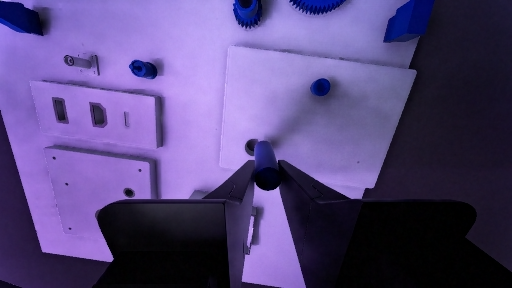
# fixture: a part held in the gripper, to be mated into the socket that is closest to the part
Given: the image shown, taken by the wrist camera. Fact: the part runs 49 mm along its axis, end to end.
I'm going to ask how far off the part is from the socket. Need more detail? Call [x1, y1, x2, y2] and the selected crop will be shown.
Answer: [210, 120, 310, 220]
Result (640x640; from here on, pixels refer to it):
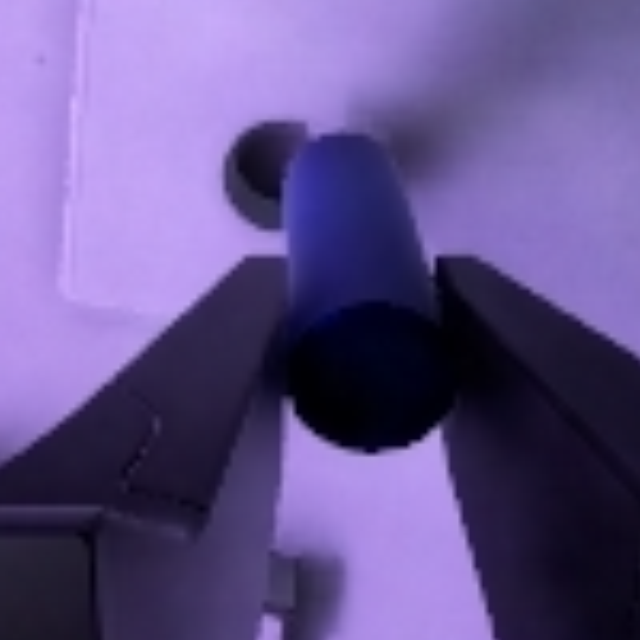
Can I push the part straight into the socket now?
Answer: Not yet. Tilt the part's rear end 4 degrees to the left and 3 degrees nearer to the camera, pivoting on its leading end. Shift the part 8.6 mm to the left and 2.5 mm further from the camera. Then slide it straight in.
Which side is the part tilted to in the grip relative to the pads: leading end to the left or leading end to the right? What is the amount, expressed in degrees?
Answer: 0 degrees
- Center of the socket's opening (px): x=281, y=177
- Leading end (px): x=342, y=185
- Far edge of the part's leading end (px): x=336, y=238
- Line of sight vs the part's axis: 21 degrees
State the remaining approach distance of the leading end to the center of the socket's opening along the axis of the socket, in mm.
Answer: Hard to tell from this far: about 1 to 17 mm. A closer look would help.
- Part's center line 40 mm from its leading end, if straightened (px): x=341, y=307
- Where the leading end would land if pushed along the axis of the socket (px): x=343, y=167
